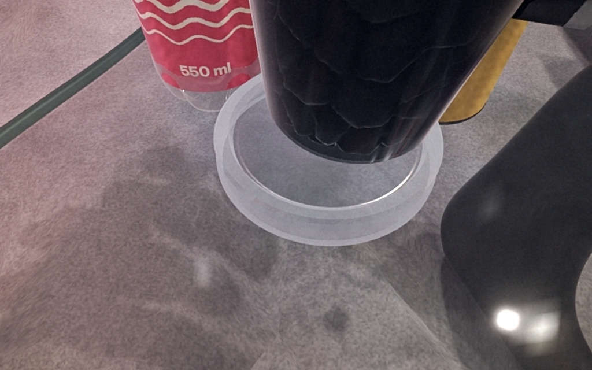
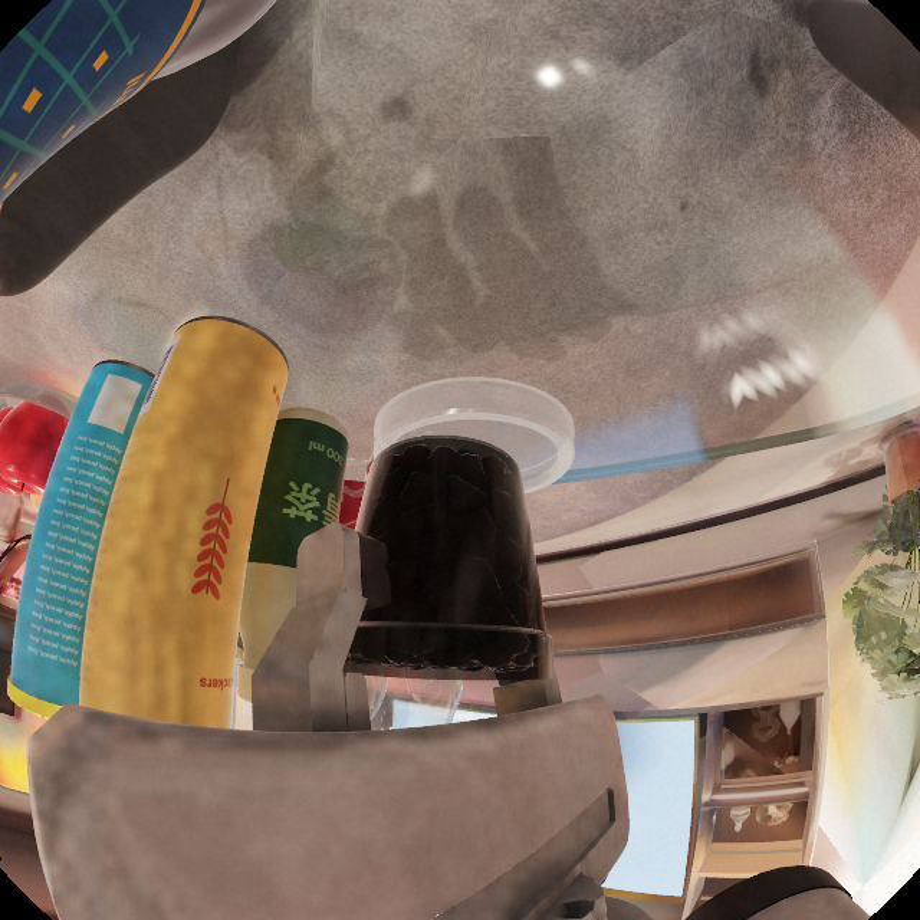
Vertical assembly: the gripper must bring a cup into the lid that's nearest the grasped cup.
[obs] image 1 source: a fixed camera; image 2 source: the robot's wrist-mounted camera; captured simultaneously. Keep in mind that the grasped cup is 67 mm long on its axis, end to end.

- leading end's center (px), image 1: [349, 100]
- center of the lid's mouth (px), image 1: [327, 124]
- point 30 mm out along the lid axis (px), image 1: [336, 32]
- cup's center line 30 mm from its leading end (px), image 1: [370, 5]
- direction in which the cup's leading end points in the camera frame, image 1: [-0.04, 0.56, 0.83]
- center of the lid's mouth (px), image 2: [474, 465]
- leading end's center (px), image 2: [445, 474]
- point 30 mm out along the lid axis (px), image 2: [473, 551]
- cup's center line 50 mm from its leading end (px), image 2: [440, 624]
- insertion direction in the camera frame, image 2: [0.02, -0.90, 0.44]
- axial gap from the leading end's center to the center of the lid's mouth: 3.7 mm
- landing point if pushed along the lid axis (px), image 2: [445, 464]
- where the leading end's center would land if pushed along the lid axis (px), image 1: [348, 109]
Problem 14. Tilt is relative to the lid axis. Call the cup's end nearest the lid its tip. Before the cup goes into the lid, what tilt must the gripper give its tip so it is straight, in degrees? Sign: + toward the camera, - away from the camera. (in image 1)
+2°
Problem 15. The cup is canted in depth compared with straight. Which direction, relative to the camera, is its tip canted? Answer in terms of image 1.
Away from the camera
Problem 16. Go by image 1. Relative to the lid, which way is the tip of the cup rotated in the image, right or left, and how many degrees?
Left, 3 degrees
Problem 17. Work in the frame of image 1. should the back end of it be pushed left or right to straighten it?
left
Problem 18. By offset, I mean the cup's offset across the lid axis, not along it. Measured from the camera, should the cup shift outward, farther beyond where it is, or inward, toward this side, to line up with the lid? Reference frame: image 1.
Inward
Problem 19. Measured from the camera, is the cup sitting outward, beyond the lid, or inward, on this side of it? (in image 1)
Outward
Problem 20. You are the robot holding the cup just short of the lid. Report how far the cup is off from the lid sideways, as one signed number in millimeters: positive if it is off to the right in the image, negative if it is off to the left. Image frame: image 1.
+5.7 mm
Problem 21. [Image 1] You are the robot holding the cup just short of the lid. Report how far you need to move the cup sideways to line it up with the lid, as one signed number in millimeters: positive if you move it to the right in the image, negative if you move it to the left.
-5.7 mm
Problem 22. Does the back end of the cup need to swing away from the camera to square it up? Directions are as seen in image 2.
Yes
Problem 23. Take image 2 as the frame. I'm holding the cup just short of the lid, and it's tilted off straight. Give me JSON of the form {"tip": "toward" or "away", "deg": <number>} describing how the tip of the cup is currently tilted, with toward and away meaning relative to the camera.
{"tip": "away", "deg": 4}
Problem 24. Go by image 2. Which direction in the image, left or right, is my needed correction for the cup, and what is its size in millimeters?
Right, 9.6 mm
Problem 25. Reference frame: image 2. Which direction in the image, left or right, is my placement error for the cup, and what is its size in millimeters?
Left, 9.6 mm
